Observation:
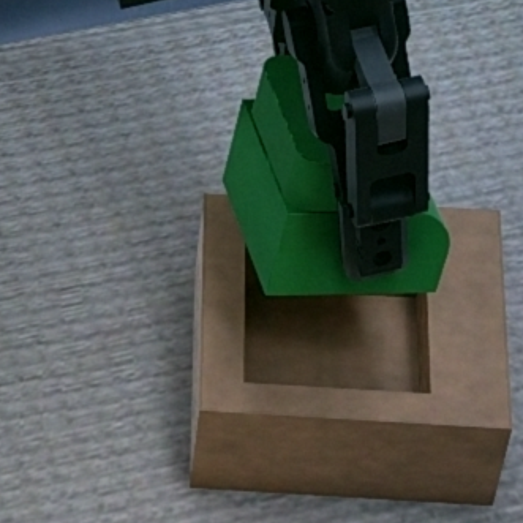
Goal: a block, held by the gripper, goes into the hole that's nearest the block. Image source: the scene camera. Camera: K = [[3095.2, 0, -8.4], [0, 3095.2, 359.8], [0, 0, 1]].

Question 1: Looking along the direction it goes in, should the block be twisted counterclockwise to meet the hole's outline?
No.

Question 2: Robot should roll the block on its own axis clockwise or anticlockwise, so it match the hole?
clockwise

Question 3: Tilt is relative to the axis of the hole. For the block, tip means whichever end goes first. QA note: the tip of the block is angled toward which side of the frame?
Left

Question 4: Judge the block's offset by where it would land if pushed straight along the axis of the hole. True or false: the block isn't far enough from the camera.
False

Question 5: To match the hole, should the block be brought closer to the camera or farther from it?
Closer

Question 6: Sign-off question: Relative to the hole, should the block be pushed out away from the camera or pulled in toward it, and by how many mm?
In toward the camera, 5.9 mm

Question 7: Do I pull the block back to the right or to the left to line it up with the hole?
right

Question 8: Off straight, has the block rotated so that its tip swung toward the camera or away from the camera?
Toward the camera
